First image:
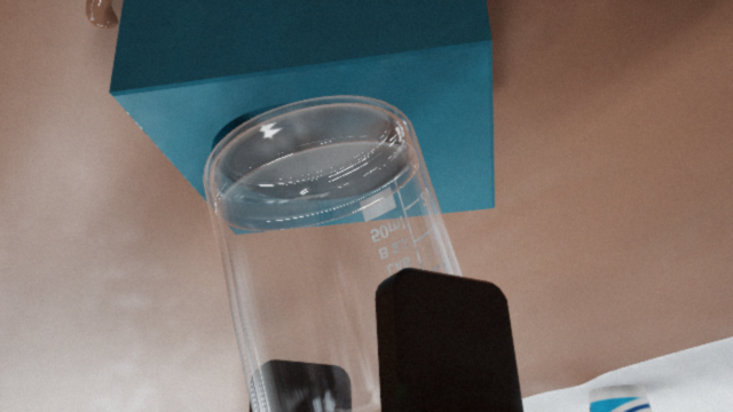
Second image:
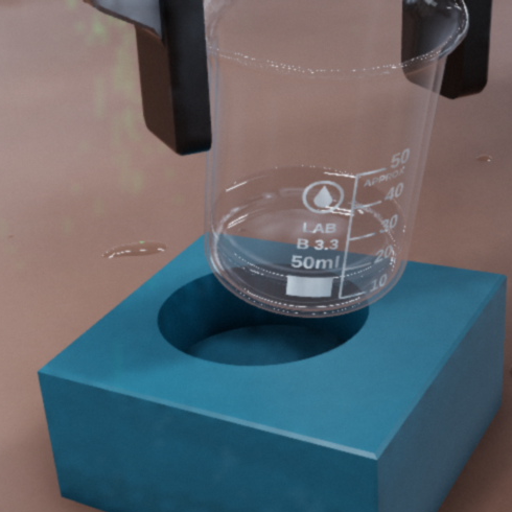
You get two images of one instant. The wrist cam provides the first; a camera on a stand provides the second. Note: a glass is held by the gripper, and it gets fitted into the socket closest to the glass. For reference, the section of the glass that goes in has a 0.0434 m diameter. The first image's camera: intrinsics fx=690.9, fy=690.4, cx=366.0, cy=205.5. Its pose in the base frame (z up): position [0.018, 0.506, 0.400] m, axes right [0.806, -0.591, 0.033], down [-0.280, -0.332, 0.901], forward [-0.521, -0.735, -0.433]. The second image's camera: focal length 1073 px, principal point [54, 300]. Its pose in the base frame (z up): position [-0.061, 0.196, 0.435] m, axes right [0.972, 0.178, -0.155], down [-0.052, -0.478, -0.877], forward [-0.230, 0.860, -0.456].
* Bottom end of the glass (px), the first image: [305, 142]
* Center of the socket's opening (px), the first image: [311, 157]
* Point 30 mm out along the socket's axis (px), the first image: [311, 282]
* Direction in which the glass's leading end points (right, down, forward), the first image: [-0.27, -0.91, 0.32]
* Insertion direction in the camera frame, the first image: [-0.03, -0.90, 0.43]
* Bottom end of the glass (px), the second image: [302, 260]
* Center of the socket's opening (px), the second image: [261, 310]
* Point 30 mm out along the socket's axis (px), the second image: [251, 181]
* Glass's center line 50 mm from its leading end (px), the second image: [324, 57]
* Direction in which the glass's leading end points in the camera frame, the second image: [0.07, 0.74, 0.66]
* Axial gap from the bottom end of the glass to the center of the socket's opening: 5 mm
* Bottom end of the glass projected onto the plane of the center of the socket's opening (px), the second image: [303, 281]
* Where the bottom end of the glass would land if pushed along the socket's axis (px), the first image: [306, 120]
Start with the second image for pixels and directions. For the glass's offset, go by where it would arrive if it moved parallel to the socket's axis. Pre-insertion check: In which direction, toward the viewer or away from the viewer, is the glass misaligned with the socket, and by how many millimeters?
Away from the viewer, 12 mm
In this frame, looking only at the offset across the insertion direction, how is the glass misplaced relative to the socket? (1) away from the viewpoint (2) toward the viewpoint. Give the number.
1
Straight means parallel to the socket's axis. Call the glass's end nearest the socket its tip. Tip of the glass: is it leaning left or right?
Left.
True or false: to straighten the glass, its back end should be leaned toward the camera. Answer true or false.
false
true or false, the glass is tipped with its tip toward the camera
false
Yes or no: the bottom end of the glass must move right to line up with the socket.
No
